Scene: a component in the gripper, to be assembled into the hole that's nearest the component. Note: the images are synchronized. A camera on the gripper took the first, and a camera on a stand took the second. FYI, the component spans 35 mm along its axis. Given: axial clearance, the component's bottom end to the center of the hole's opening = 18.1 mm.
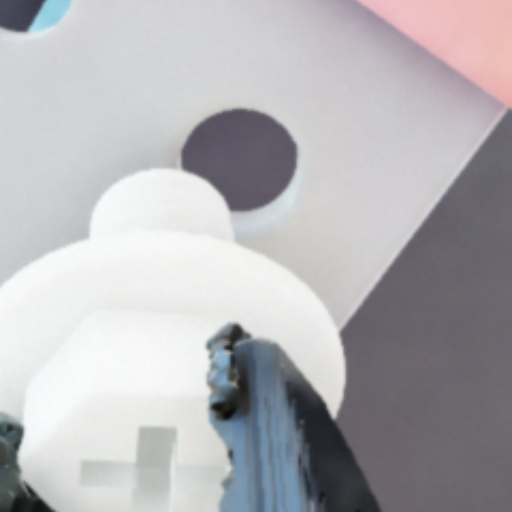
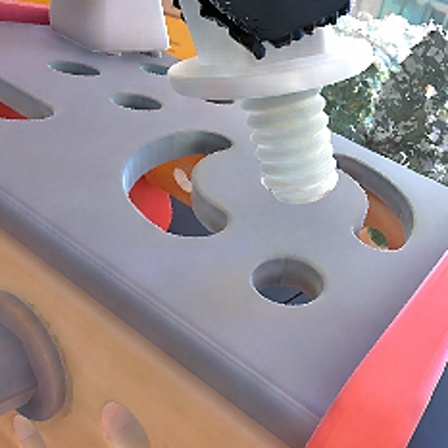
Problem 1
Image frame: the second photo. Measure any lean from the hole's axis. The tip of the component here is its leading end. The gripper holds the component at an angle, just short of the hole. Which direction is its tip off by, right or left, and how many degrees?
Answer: Right, 22 degrees

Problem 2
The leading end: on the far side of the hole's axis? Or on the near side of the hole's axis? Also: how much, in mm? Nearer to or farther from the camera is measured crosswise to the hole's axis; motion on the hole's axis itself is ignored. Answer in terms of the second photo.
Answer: far side, 8.1 mm

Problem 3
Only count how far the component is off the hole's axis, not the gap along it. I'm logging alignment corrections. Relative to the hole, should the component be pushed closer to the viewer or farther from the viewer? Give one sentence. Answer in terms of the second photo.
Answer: It should be pushed closer to the viewer.

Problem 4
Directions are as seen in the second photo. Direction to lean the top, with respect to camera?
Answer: Away from the camera.

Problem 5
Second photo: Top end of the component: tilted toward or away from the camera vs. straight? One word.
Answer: toward
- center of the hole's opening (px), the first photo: [239, 172]
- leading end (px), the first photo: [164, 212]
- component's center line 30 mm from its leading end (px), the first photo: [158, 425]
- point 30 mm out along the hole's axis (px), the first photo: [240, 245]
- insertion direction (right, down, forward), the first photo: [0.00, -0.35, 0.94]
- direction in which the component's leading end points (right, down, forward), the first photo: [-0.03, -0.68, 0.74]
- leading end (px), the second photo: [306, 190]
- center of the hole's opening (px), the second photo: [289, 279]
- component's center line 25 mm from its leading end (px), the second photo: [275, 59]
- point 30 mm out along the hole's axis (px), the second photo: [316, 150]
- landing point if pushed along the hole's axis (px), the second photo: [291, 257]
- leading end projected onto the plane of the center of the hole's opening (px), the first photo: [174, 172]
